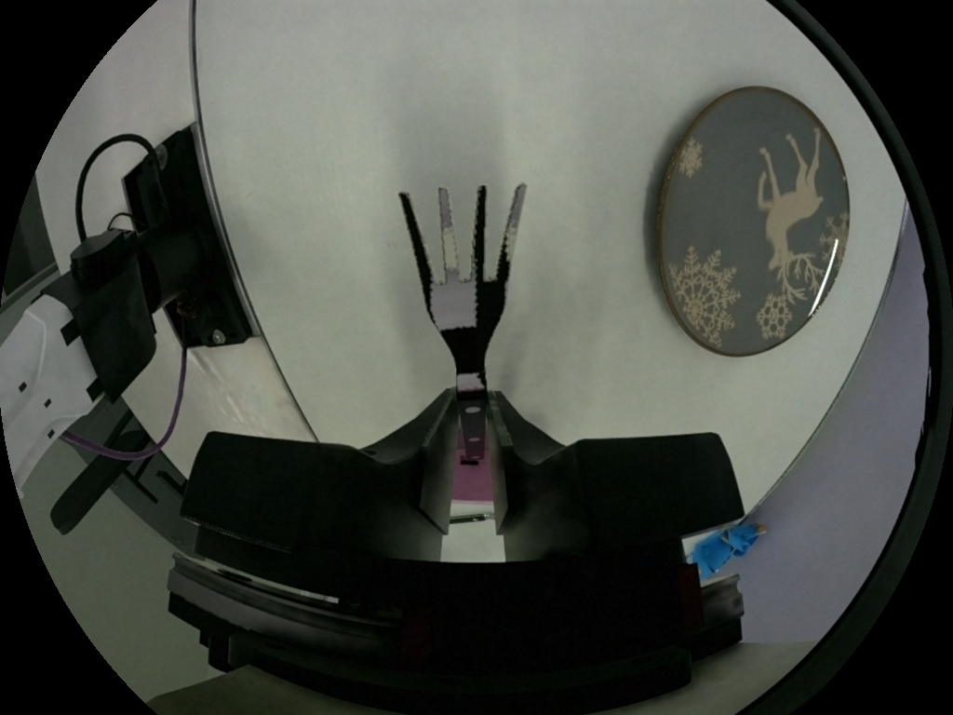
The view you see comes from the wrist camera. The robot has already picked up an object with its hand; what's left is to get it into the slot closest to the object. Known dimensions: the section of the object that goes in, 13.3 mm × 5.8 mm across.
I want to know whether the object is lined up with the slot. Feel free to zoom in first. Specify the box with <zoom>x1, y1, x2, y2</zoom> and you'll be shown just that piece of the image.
<zoom>420, 420, 520, 520</zoom>
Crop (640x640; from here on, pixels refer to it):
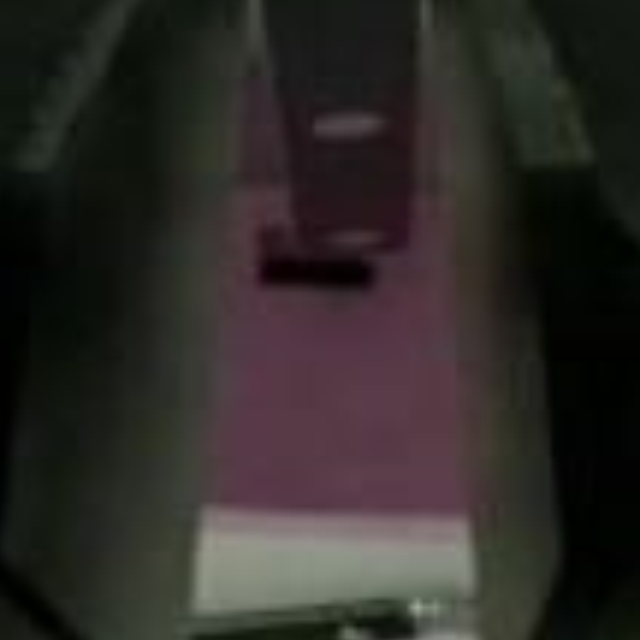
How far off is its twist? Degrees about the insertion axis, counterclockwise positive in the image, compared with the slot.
+7
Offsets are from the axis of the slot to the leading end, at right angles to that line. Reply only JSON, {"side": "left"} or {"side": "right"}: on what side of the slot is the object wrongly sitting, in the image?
{"side": "right"}
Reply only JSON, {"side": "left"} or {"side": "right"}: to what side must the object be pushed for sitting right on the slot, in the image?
{"side": "left"}
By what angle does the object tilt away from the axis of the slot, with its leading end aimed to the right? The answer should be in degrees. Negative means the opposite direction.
0
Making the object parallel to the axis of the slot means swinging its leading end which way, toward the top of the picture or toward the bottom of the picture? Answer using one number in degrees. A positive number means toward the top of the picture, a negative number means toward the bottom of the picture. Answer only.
0
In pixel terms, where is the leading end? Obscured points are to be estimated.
(353, 238)
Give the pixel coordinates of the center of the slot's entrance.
(314, 257)
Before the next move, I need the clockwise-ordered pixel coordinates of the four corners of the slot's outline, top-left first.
(254, 225), (376, 230), (374, 289), (250, 284)
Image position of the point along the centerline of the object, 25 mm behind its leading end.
(350, 186)
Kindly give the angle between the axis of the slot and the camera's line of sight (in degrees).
12
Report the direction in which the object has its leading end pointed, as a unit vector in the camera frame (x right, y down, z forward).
[0.01, 0.50, 0.86]
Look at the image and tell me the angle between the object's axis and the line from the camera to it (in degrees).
13
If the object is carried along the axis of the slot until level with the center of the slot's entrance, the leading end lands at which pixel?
(353, 256)
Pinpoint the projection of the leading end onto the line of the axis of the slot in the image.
(312, 239)
